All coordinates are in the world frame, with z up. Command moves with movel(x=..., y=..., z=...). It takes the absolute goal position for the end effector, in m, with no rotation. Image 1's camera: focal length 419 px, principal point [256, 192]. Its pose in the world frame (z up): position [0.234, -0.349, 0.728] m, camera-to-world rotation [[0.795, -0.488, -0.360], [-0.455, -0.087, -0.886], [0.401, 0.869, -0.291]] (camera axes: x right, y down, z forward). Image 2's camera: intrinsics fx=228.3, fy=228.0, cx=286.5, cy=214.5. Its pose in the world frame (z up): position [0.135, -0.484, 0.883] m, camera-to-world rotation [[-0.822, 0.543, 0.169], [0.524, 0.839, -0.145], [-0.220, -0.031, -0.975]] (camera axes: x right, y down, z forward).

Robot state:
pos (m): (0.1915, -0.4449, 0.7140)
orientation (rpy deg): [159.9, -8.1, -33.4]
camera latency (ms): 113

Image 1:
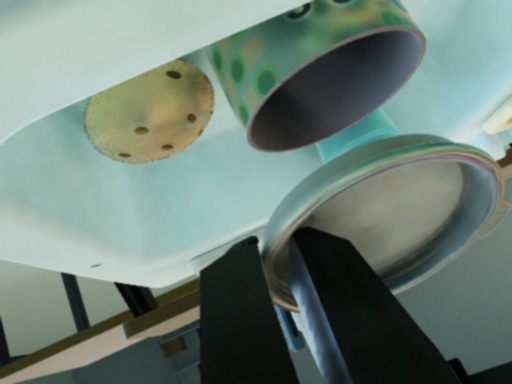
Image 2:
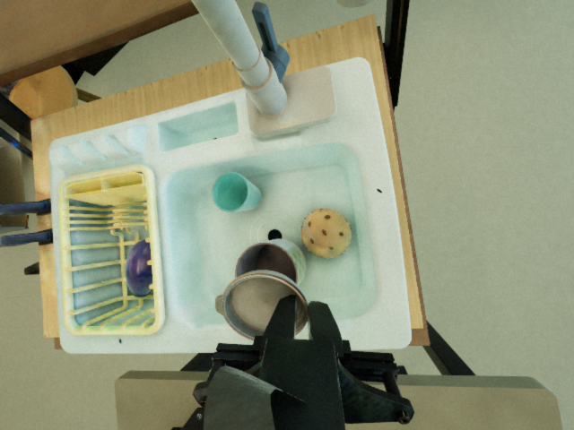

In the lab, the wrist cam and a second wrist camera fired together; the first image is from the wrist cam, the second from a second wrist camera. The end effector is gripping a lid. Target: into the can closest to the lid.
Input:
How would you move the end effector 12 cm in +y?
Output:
movel(x=0.1915, y=-0.3249, z=0.7140)
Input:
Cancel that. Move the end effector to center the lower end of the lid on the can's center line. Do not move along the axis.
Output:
movel(x=0.1980, y=-0.4611, z=0.7140)
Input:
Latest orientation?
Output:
[159.9, -8.1, -33.4]
